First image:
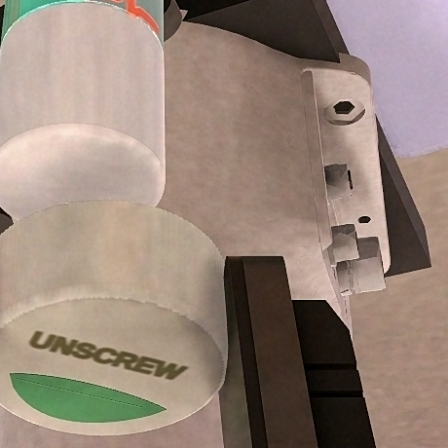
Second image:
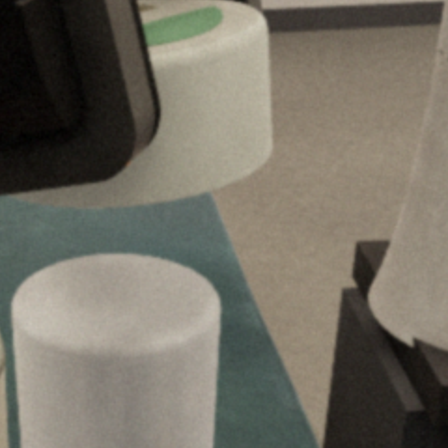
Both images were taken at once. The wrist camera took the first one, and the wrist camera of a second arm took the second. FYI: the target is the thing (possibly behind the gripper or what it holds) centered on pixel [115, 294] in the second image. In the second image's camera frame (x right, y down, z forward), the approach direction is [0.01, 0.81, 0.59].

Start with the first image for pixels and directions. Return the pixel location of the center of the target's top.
(75, 188)
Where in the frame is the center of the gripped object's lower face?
(104, 281)
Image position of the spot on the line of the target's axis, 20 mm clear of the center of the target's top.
(69, 314)
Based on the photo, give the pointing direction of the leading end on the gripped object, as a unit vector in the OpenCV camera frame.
[-0.01, -0.72, 0.69]
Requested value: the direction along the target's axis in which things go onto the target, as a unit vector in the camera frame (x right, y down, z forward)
[0.01, -0.78, 0.62]
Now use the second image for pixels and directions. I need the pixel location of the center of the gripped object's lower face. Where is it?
(128, 157)
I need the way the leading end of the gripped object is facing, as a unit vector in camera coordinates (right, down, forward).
[0.09, 0.83, 0.55]
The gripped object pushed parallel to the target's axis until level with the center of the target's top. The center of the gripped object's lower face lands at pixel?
(129, 279)
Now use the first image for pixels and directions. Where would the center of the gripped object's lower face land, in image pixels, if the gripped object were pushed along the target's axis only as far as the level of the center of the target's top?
(107, 189)
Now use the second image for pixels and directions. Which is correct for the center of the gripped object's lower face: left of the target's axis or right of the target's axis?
right
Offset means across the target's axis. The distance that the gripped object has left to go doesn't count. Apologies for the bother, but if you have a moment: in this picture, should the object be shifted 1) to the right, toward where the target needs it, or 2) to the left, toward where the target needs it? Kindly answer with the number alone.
2
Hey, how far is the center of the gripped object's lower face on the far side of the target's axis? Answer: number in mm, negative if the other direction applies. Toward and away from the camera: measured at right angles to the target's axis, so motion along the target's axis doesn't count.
+4.0
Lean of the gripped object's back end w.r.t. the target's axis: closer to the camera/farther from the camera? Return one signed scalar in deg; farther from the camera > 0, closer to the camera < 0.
+2.8
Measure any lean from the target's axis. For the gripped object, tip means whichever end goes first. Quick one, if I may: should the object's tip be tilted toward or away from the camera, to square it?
Away
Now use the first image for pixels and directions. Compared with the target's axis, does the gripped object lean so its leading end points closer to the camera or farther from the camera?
farther
